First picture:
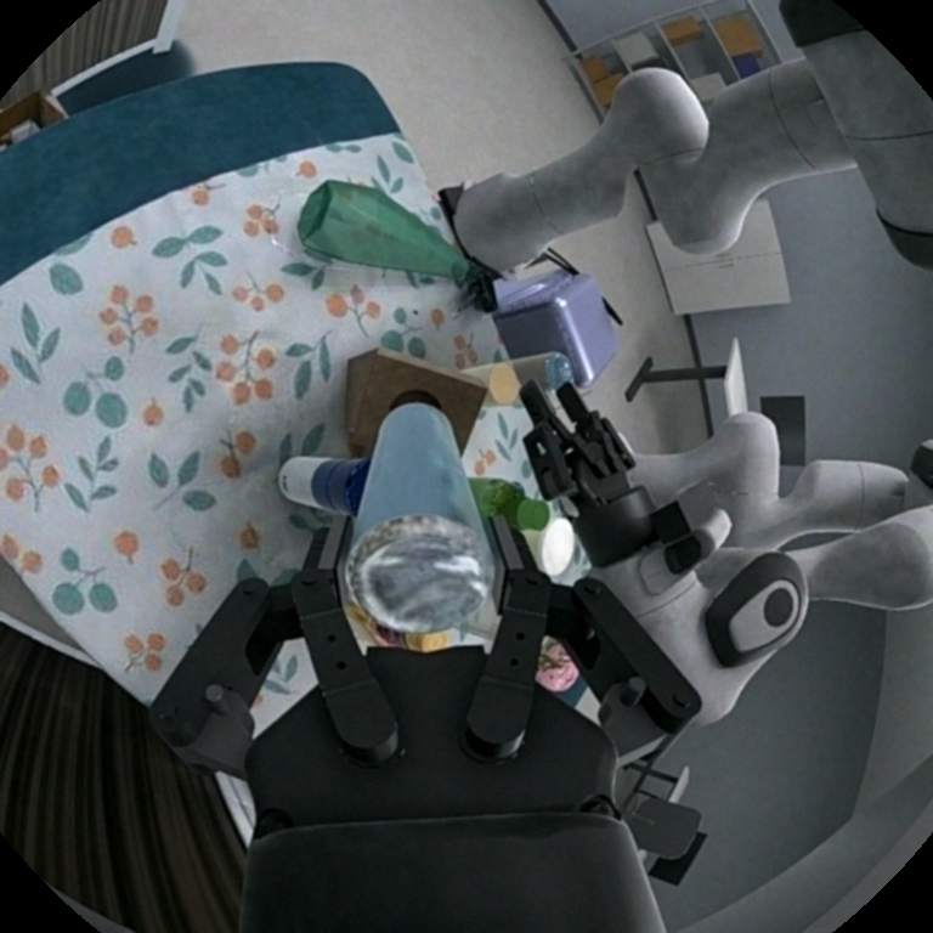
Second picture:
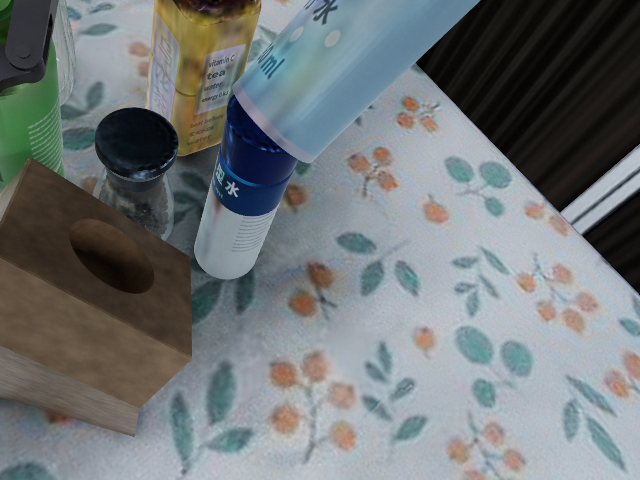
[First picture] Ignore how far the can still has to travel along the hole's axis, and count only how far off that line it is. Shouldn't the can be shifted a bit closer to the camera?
No
